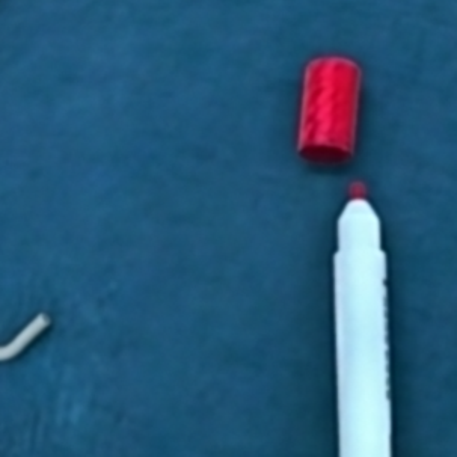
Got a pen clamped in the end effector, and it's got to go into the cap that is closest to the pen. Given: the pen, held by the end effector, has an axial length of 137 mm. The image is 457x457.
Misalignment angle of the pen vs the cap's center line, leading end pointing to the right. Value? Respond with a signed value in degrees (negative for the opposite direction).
-5

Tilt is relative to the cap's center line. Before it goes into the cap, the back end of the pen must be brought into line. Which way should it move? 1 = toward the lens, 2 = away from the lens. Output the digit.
2

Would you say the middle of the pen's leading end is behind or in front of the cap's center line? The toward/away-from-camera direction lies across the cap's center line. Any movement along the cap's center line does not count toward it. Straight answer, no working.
behind

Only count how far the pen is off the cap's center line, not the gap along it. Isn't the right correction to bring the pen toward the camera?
Yes

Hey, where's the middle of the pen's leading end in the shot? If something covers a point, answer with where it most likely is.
(357, 184)

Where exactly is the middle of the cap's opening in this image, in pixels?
(325, 155)

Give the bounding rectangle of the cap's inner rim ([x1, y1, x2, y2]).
[302, 146, 348, 163]

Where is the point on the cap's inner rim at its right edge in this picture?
(349, 156)

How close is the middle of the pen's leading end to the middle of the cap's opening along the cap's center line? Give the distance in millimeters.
7 mm

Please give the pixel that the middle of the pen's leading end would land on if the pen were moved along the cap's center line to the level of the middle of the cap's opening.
(358, 162)

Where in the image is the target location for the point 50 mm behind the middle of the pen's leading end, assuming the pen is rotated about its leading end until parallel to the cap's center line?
(346, 344)
